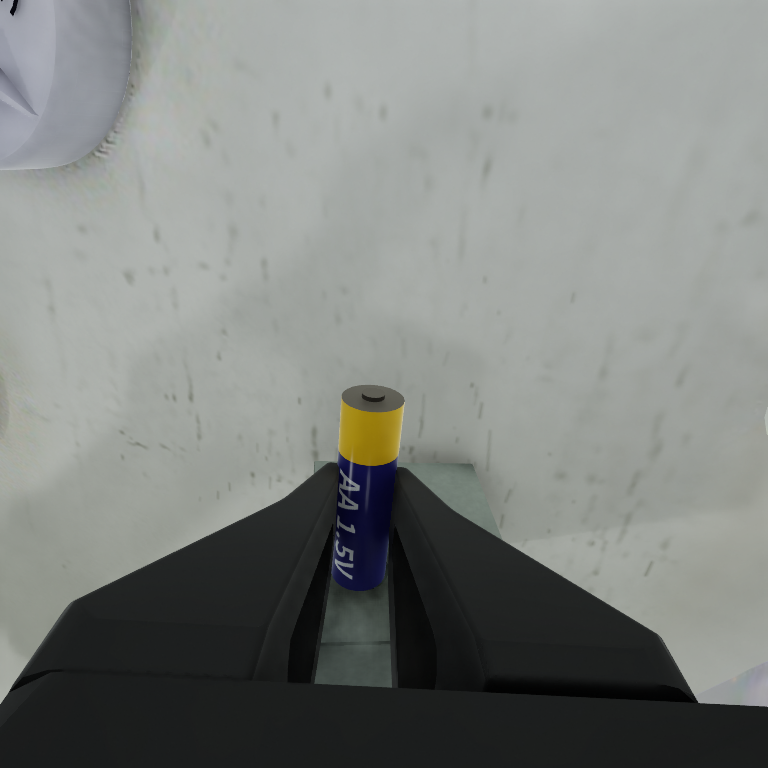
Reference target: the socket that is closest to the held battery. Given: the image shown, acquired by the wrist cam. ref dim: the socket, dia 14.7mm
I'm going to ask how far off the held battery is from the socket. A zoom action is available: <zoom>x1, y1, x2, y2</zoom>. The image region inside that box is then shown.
<zoom>200, 420, 490, 710</zoom>
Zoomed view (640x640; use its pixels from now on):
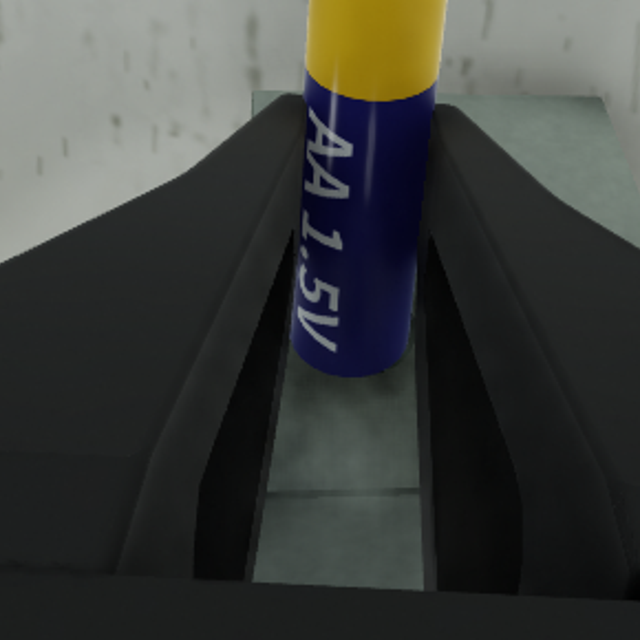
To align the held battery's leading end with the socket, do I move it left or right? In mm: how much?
right, 0.6 mm
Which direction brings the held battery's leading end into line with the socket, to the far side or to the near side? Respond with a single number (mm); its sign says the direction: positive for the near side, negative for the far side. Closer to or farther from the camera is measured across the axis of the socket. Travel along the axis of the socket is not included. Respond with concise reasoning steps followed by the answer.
Leading end at (349, 333), socket at (354, 326)
Gap along the axis ≈ 4.1 mm
Pushed straight in, it lands at (346, 358)
Its miss has a component of 32.7 px to the near side
Scale that way ≈ 6.78 px/mm
Offset = 32.7 / 6.78 = 4.8 mm
Answer: -4.8
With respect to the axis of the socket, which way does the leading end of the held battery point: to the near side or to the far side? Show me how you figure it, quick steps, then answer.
Leading end at (349, 333)
30 mm back along its center line: (368, 111)
If it were straight, that would be at (368, 123)
The difference has a component of 12.8 px to the far side
At about 6.06 px/mm, that's 12.8 / 6.06 = 2.1 mm
Its rear end leans asin(2.1 / 30) = 4° that way, so its leading end points to the near side
Answer: near side
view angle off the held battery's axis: 46°
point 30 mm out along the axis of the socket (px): (374, 126)
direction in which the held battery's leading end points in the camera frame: [-0.09, 0.91, 0.40]
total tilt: 4°
